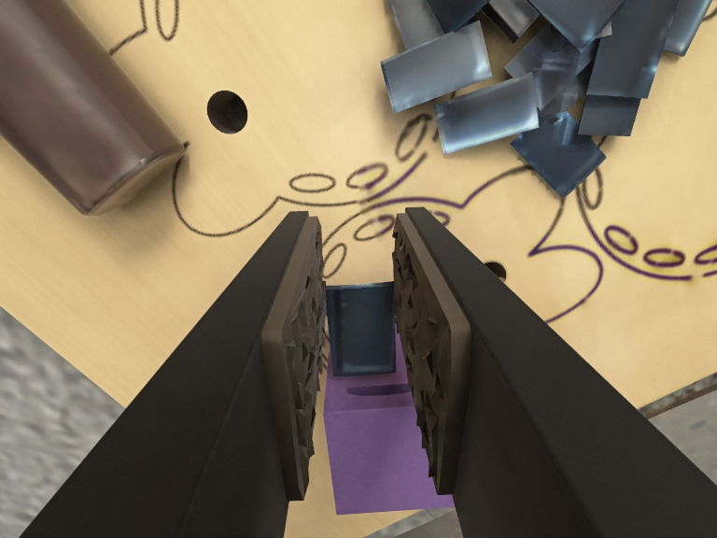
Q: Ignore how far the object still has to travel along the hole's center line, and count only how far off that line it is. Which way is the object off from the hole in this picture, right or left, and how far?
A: Left, 4 mm
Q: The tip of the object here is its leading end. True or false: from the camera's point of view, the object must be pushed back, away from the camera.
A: False
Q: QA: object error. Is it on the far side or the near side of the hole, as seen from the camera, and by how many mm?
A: Far side, 3 mm
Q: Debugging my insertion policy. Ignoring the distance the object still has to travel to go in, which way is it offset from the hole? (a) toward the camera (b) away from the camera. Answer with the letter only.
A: b
